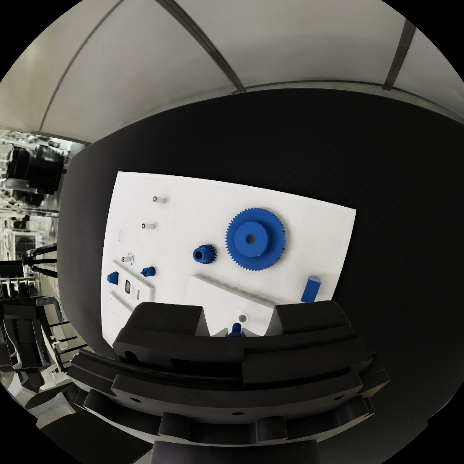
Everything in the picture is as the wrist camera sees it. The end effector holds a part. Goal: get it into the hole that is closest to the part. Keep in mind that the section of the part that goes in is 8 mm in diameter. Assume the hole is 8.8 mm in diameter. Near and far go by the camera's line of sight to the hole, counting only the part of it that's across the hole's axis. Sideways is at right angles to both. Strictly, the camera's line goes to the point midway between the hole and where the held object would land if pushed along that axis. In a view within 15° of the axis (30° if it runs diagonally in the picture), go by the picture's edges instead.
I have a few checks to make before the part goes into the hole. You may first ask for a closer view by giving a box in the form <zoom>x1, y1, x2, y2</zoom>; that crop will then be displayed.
<zoom>180, 260, 280, 360</zoom>
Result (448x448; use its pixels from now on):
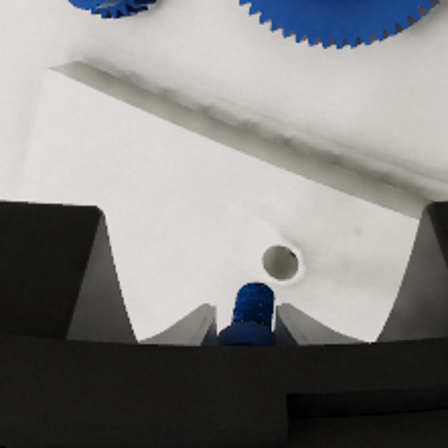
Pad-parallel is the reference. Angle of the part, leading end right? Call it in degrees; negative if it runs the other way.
5
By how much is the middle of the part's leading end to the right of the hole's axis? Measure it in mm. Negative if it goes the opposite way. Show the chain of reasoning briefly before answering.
Leading end at [255, 296], hole at [280, 263]
Gap along the axis ≈ 18.9 mm
Pushed straight in, it lands at [287, 264]
Its miss has a component of 6.1 px right
Scale that way ≈ 4.27 px/mm
Offset = 6.1 / 4.27 = 1.4 mm
Answer: 1.4
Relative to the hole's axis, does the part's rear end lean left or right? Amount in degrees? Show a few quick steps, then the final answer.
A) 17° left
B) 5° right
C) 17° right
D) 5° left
Leading end at [255, 296]
10 mm back along its center line: [252, 320]
If it were straight, that would be at [236, 315]
The difference has a component of 14.3 px right
At about 4.9 px/mm, that's 14.3 / 4.9 = 2.9 mm
Its rear end leans asin(2.9 / 10) = 17° that way, so its leading end points left
Answer: C
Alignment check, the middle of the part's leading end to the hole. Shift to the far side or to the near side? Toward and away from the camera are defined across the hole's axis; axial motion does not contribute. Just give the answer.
far side
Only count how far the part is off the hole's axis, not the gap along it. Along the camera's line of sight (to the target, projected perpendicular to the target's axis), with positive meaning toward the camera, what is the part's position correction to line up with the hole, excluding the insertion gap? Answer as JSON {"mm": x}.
{"mm": -1.2}
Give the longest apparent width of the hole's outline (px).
38
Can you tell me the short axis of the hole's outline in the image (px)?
32
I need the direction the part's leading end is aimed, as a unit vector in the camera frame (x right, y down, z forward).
[0.10, -0.03, 0.99]
